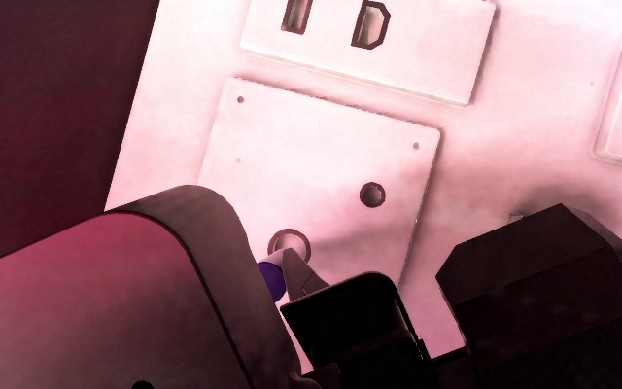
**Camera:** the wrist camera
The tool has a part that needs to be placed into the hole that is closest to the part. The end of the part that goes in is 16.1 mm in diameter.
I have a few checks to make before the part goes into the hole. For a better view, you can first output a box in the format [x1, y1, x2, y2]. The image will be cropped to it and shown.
[250, 220, 350, 320]
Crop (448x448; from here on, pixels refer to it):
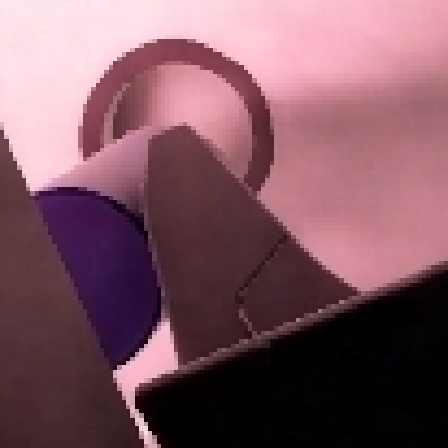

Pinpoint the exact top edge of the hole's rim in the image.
(177, 62)

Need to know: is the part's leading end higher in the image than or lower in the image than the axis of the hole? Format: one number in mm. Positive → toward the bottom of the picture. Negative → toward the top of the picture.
5

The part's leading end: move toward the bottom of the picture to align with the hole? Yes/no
no

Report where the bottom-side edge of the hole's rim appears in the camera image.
(177, 217)

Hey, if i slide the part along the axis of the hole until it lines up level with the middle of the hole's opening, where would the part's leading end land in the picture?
(188, 181)

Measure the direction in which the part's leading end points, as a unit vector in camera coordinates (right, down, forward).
[0.12, 0.00, 0.99]

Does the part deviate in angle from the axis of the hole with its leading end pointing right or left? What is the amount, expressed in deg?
right, 1°

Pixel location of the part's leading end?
(165, 201)

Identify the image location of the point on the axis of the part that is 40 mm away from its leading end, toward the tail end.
(88, 264)

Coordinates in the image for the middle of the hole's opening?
(177, 139)

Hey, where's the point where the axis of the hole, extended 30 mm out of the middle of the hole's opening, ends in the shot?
(132, 172)

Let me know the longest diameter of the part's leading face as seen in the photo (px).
155 px

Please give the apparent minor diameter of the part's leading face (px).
151 px
